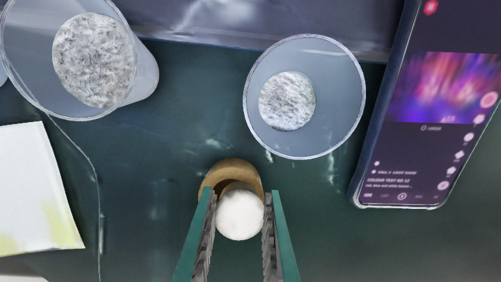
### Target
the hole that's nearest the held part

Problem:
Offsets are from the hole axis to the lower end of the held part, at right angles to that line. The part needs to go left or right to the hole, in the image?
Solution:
Left
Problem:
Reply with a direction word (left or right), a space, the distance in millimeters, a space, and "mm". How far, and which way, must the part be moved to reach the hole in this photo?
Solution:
left 6.2 mm
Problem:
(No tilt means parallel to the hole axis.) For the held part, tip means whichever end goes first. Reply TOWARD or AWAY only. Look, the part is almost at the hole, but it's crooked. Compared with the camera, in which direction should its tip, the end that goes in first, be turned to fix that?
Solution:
TOWARD
